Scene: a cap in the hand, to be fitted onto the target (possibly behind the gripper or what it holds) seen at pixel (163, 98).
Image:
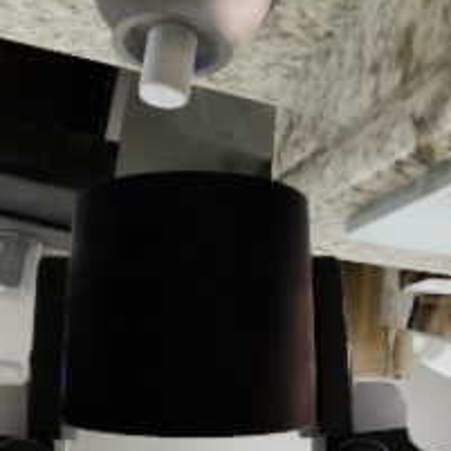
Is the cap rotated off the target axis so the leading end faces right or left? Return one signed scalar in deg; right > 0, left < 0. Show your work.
Leading end at (190, 209)
30 mm back along its center line: (189, 346)
If it were straight, that would be at (172, 345)
The difference has a component of 16.4 px right
At about 4.84 px/mm, that's 16.4 / 4.84 = 3.4 mm
Its tail end leans asin(3.4 / 30) = 7° that way, so its leading end points left
So: -7
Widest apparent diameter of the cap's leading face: 235 px
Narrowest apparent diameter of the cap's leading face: 66 px
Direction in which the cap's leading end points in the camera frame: [0.02, -0.91, 0.42]
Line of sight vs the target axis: 64°
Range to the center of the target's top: 14.2 cm
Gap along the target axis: 25.2 mm
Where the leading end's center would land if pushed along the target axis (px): (203, 106)
